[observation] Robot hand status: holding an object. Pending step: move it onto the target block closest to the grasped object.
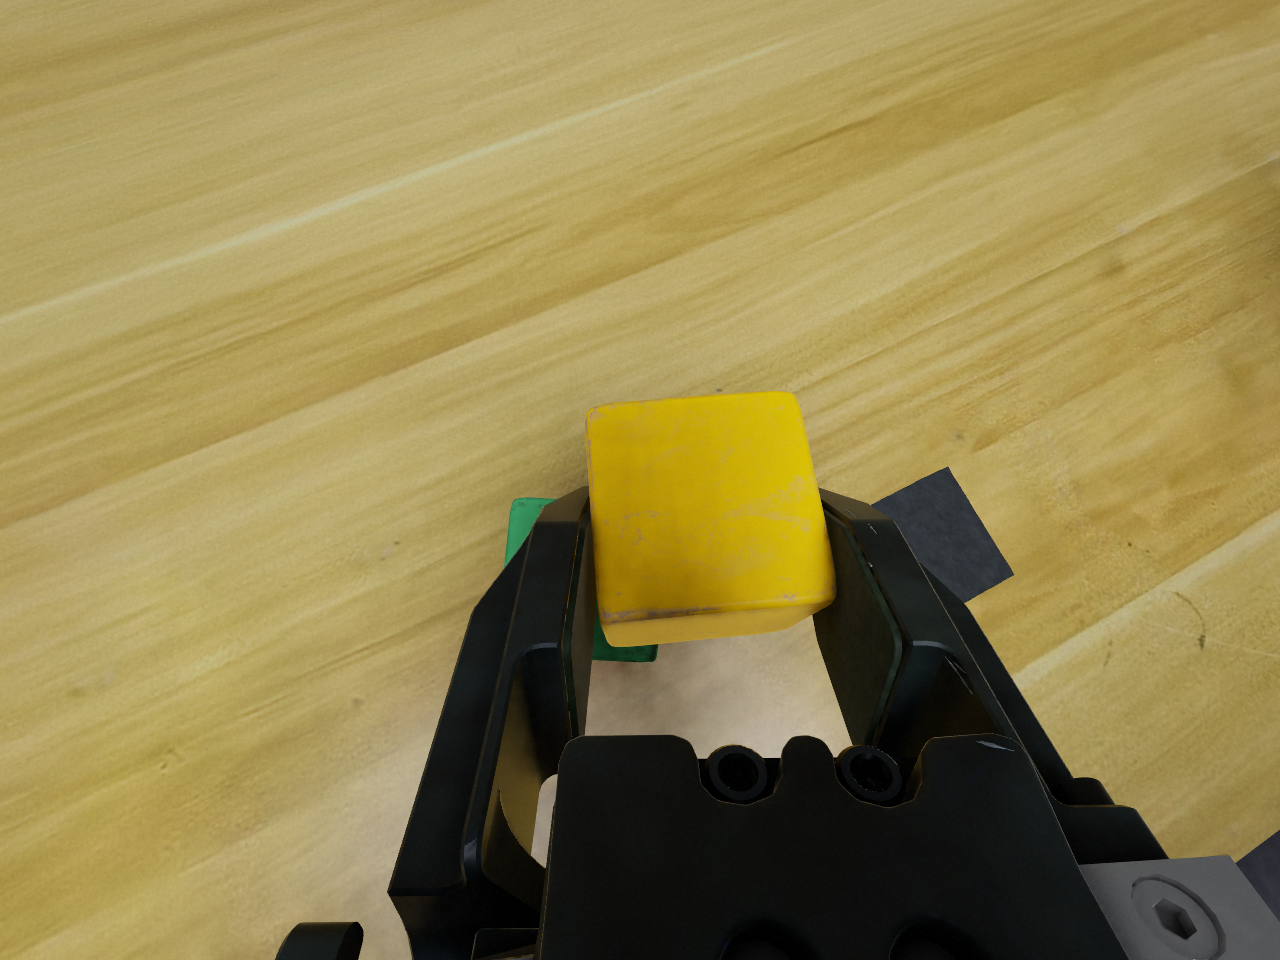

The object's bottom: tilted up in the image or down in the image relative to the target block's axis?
Down
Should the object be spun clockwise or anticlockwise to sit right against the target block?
clockwise
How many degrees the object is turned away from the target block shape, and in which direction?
8.1° counterclockwise
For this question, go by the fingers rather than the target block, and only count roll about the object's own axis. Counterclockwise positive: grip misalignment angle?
+4.9°
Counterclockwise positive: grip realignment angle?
-4.9°
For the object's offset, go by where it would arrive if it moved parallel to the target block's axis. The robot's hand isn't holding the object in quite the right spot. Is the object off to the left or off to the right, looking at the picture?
It's off to the right.
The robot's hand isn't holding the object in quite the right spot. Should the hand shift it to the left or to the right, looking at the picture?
It should shift it to the left.
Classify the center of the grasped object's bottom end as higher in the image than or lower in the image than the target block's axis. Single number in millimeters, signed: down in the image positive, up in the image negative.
-4
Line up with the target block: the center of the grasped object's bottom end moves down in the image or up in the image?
Down
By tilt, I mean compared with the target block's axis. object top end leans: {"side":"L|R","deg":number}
{"side":"L","deg":2.9}
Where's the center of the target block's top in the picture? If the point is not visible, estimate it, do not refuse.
[582, 576]
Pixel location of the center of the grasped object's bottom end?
[686, 553]
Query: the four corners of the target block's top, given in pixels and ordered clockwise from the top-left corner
[510, 494], [664, 504], [658, 664], [492, 655]
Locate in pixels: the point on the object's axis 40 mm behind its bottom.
[705, 495]
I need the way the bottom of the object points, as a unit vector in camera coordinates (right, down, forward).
[-0.01, 0.36, 0.93]
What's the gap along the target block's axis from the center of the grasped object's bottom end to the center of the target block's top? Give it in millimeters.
Unclear when looking along the axis: probably 6 to 23 mm. A side view would settle it.
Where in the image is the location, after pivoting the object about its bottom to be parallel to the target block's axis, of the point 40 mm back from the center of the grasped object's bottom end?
[718, 516]
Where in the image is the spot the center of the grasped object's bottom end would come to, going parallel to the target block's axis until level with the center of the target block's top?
[679, 561]
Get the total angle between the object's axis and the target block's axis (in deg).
6.3°
